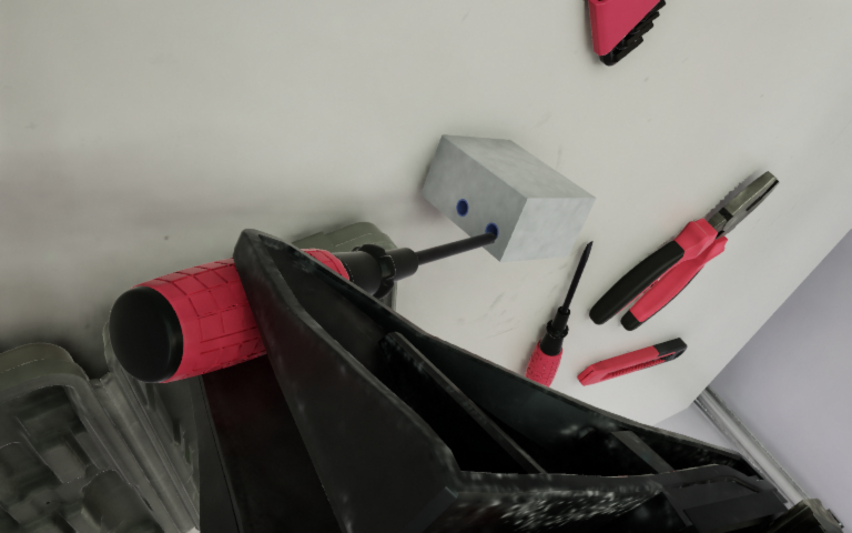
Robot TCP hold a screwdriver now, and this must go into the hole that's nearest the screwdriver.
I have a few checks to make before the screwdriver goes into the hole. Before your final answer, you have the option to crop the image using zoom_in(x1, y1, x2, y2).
zoom_in(420, 190, 540, 310)
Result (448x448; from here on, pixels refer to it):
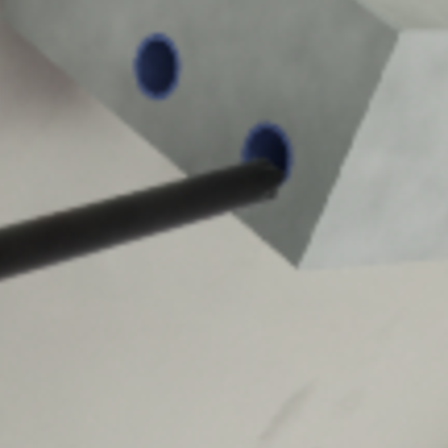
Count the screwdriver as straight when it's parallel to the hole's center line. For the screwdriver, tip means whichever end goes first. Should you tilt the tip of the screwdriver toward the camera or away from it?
toward
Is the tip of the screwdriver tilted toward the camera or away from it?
away
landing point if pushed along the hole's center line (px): (307, 174)
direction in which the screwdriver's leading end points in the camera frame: [0.49, -0.15, 0.86]
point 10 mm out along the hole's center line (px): (199, 160)
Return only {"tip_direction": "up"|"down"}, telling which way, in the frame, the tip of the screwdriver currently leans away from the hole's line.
{"tip_direction": "up"}
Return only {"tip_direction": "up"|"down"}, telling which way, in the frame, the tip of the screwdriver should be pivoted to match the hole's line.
{"tip_direction": "down"}
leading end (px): (279, 175)
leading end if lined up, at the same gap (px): (239, 158)
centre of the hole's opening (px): (267, 156)
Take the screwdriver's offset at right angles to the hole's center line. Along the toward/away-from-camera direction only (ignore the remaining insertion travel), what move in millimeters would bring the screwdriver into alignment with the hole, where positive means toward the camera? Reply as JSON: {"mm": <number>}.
{"mm": -5.6}
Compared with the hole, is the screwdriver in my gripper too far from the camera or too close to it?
It's too close to the camera.
